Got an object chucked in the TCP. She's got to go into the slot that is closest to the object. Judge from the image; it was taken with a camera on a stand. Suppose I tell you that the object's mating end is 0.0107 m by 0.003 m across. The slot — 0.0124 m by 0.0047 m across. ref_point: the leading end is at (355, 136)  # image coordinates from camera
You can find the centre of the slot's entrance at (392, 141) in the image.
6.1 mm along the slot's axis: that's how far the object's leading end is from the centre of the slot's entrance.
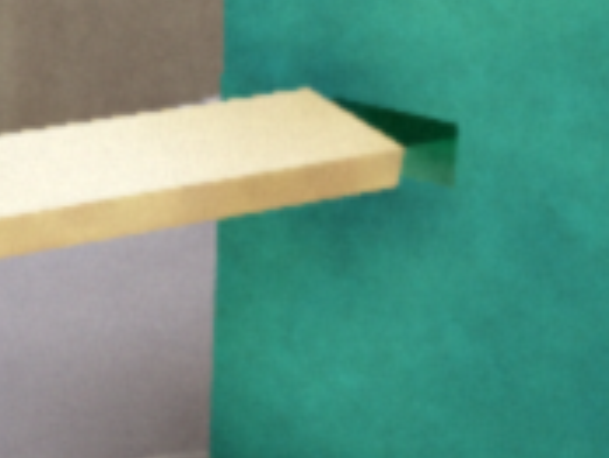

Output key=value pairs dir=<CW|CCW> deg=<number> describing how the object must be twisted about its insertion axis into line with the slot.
dir=CCW deg=14
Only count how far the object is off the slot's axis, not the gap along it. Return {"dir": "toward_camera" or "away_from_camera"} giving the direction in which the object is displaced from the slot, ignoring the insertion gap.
{"dir": "toward_camera"}
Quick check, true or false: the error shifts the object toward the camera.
True
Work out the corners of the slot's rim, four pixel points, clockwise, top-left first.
(331, 96), (458, 123), (455, 188), (329, 159)
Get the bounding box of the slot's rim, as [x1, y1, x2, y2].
[329, 96, 458, 188]
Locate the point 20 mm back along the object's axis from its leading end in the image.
(148, 170)
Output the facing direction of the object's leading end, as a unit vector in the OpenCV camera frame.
[0.73, -0.11, 0.67]
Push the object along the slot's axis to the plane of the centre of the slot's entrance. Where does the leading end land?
(414, 126)
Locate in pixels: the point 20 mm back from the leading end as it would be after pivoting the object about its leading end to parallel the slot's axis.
(151, 171)
